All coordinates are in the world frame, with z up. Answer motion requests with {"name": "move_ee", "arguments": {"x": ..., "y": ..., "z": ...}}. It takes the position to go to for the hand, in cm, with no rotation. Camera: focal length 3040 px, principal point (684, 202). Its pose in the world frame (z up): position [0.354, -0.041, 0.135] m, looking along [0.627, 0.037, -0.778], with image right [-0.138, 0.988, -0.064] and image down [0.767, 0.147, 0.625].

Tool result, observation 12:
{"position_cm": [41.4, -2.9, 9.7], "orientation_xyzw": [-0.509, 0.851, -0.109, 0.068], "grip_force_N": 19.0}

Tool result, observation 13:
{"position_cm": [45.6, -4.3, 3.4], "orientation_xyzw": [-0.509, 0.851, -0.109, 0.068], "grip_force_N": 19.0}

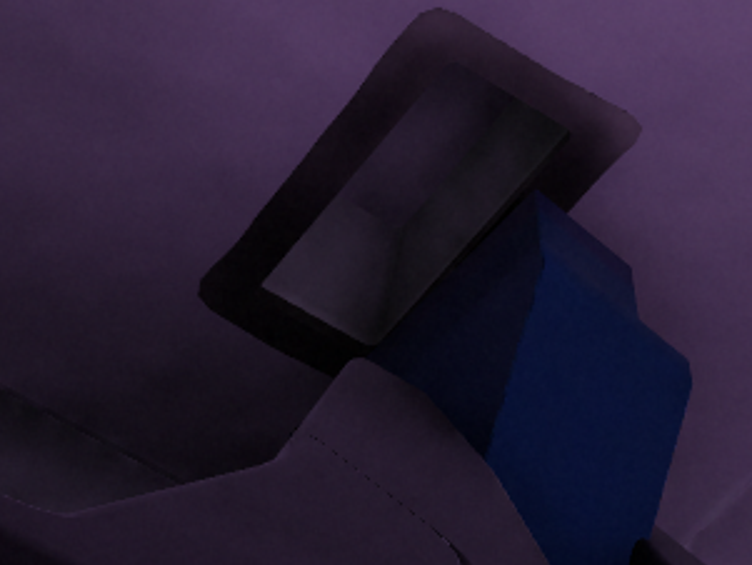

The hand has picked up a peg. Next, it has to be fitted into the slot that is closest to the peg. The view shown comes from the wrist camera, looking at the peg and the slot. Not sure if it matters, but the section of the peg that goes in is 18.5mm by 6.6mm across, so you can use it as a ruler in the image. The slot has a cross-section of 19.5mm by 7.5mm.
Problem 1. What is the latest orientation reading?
[-0.509, 0.851, -0.109, 0.068]
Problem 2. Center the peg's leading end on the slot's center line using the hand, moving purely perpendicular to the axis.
{"name": "move_ee", "arguments": {"x": 45.2, "y": -4.7, "z": 3.4}}
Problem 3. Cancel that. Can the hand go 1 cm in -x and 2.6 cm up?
{"name": "move_ee", "arguments": {"x": 44.6, "y": -4.3, "z": 6.0}}
